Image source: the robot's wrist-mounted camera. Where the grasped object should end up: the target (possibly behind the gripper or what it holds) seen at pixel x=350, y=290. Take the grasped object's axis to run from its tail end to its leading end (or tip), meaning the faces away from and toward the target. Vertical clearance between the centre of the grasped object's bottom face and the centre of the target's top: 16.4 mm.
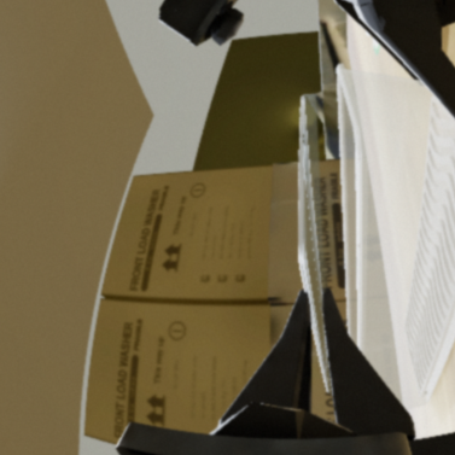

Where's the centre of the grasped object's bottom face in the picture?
(327, 292)
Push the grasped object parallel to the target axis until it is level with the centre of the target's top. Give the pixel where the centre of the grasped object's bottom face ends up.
(348, 291)
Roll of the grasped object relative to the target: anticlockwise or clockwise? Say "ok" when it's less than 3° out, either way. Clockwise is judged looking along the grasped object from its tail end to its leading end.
clockwise
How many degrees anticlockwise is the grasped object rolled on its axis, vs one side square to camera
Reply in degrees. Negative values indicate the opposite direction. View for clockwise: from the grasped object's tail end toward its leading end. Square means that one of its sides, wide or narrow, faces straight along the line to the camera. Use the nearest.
26.1
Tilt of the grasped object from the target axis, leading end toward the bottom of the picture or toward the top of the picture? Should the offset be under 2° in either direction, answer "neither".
neither
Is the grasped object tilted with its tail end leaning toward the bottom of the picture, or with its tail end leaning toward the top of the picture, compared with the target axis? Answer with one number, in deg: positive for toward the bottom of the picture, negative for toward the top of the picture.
-0.4
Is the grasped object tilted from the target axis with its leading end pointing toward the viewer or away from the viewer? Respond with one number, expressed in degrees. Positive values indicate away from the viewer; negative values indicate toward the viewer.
1.1
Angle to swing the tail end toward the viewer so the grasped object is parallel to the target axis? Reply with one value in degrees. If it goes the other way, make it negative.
-1.1
